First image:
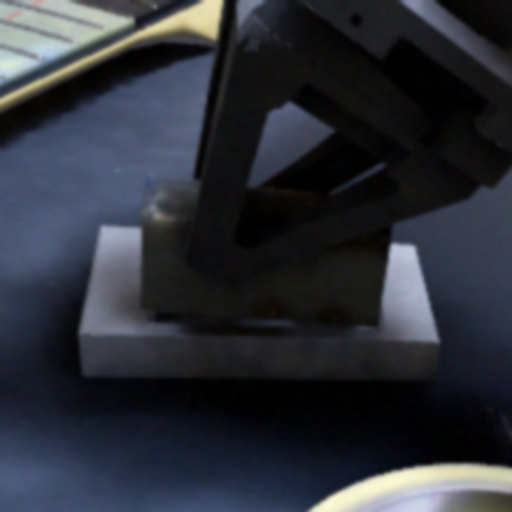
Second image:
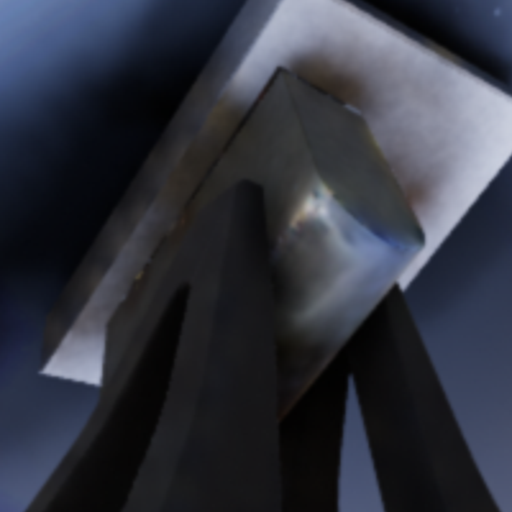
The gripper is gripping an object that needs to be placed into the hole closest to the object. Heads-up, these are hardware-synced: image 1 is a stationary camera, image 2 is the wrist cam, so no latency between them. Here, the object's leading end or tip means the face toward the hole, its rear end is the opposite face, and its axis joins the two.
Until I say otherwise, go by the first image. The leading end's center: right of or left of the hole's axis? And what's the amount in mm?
left, 2 mm
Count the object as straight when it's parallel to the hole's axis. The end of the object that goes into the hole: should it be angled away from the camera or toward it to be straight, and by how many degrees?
Toward the camera, 2.8°
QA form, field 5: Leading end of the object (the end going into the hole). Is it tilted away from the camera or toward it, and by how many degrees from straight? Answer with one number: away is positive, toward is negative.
2.8°
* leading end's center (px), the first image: (265, 301)
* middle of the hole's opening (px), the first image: (271, 307)
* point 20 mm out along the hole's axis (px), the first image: (272, 248)
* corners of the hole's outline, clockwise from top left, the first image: (150, 285), (381, 295), (388, 330), (145, 322)
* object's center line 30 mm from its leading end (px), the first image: (272, 211)
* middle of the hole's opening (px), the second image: (233, 222)
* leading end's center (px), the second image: (233, 224)
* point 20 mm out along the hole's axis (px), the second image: (253, 304)
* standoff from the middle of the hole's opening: 3 mm
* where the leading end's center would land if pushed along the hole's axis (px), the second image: (230, 212)
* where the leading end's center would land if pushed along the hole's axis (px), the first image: (264, 310)
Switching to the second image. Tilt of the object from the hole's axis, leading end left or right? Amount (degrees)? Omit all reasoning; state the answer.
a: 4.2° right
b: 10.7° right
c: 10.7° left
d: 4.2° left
a
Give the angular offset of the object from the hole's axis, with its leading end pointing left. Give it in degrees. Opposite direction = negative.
-4.2
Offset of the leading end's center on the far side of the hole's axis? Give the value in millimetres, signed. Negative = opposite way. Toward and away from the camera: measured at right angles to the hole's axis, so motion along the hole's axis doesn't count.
-2
